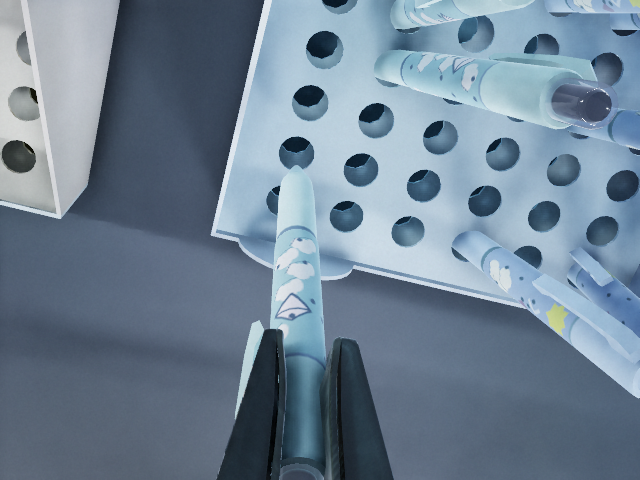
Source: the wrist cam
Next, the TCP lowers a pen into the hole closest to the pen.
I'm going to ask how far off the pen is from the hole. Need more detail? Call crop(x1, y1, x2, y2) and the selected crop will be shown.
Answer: crop(270, 120, 370, 220)
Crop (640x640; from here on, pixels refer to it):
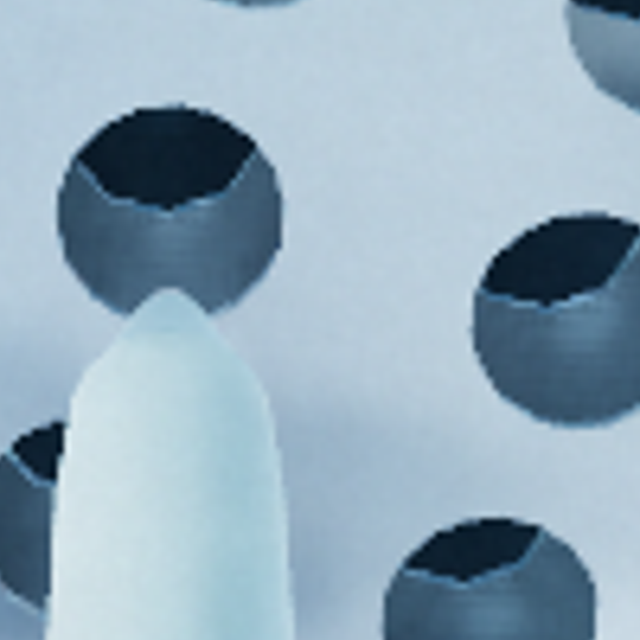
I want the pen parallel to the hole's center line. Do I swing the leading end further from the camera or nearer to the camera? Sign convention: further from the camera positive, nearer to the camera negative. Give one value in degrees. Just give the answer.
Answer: 6
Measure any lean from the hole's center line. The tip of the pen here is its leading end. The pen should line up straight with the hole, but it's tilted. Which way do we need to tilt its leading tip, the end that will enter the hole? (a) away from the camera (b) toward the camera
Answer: a
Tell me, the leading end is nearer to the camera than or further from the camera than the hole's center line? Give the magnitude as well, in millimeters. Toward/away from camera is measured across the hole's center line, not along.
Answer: 2 mm further
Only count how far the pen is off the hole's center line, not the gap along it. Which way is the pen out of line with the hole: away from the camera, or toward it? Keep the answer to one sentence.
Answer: It is out of line away from the camera.
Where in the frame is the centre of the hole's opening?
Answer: [170, 216]
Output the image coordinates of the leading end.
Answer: [169, 310]
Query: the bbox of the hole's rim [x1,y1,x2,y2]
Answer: [55, 105, 285, 325]
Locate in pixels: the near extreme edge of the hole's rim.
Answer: [170, 103]
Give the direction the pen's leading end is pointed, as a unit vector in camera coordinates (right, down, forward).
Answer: [-0.03, -0.47, 0.88]
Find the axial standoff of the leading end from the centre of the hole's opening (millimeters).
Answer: 11
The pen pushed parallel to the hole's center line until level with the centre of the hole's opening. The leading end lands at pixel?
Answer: [169, 248]
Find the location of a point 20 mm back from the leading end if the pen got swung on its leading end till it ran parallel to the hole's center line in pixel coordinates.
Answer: [169, 437]
